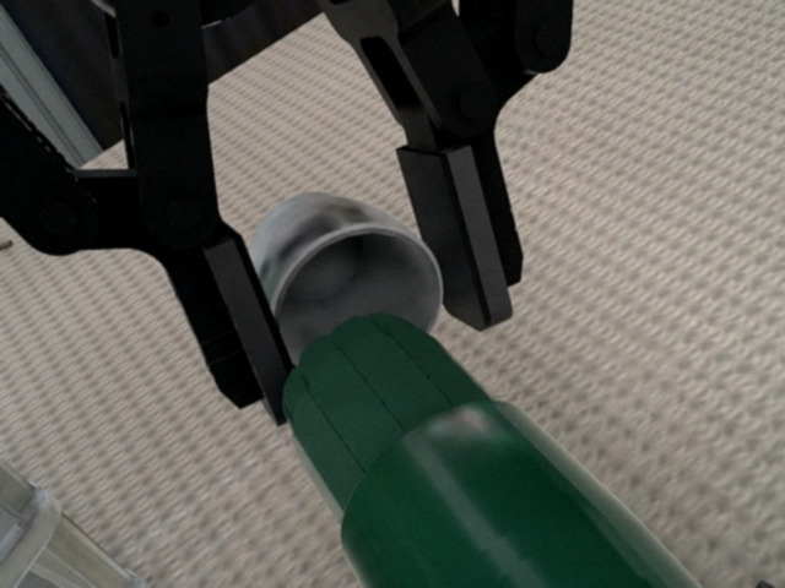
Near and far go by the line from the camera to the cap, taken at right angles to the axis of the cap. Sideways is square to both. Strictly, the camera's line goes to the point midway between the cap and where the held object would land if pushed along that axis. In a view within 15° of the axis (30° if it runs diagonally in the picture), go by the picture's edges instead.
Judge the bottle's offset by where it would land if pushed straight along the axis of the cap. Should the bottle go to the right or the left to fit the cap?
It should go to the right.
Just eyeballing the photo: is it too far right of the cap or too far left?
It's too far left.
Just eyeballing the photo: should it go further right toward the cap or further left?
It should go further right.
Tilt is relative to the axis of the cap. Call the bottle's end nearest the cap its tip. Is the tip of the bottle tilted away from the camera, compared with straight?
No
